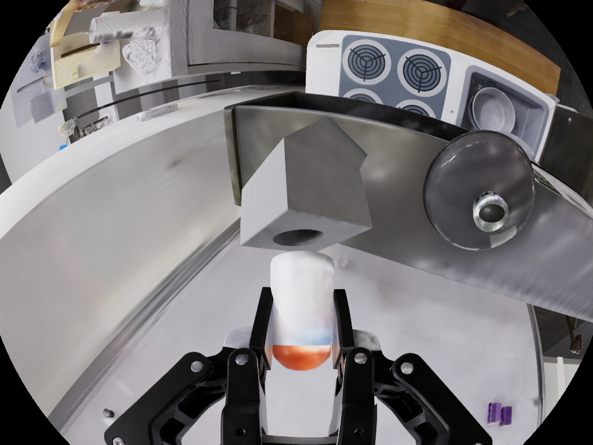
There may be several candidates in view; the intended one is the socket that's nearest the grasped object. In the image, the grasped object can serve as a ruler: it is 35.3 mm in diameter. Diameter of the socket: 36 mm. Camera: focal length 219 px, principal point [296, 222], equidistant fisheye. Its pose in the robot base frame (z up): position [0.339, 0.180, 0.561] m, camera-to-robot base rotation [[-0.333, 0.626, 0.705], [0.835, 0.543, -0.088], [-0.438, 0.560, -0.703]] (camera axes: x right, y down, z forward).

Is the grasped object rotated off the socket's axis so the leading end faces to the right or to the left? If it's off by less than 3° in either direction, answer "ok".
Right

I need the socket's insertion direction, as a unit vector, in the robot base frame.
[-0.29, -0.59, -0.75]

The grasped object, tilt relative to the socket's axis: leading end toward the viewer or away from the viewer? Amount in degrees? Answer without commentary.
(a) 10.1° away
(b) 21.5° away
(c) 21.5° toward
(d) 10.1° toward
a

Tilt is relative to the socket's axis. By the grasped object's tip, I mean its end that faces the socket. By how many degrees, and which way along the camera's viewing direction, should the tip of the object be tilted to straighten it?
10.1° toward the camera

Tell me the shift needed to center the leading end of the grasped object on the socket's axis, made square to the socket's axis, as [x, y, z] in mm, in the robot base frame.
[19.2, 2.7, -9.6]

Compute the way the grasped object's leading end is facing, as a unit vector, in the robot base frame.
[-0.16, -0.50, -0.85]

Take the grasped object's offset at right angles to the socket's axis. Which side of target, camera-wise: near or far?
Near.

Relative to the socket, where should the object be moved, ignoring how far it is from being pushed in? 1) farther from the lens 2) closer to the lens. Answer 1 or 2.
1

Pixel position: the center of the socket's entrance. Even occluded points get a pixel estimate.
[299, 238]

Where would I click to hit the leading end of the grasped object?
[302, 262]

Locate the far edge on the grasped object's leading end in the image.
[302, 272]

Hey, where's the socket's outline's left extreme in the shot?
[272, 240]

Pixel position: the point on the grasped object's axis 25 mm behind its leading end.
[302, 307]

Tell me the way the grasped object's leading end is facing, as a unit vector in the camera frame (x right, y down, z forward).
[0.01, -0.85, 0.53]

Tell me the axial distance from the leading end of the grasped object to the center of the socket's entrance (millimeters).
21.2

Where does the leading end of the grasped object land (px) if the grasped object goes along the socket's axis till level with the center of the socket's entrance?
[299, 227]

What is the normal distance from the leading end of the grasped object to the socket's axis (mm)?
21.6
